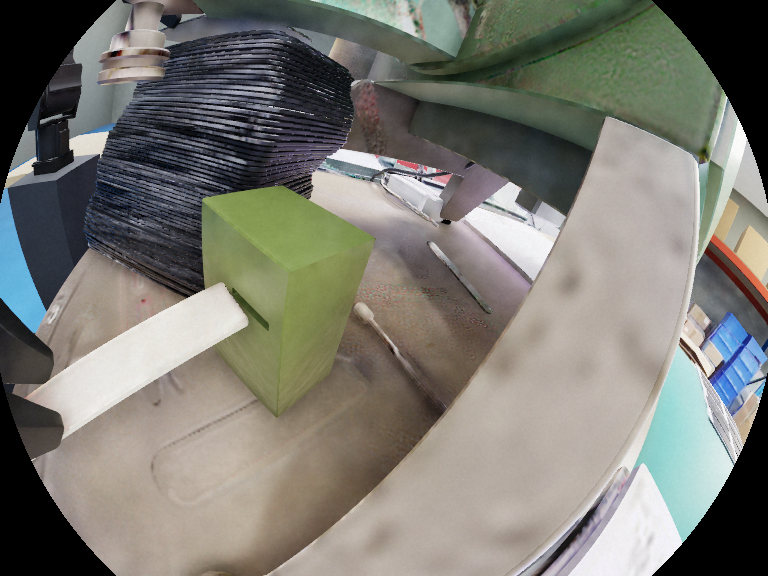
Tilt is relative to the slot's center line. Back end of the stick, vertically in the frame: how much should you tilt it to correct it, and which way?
1.7°, up
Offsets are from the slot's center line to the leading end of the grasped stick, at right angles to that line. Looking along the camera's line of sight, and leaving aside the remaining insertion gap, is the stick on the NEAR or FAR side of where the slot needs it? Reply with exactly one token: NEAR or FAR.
FAR
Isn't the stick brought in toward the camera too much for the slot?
No
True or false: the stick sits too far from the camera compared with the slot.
True
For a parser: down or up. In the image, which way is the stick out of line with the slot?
up
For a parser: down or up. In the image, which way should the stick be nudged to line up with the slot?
down
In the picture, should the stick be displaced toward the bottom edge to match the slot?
Yes
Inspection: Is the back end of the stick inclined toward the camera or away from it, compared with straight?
The back end is inclined 10.6° away from the camera.
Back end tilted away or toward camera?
away
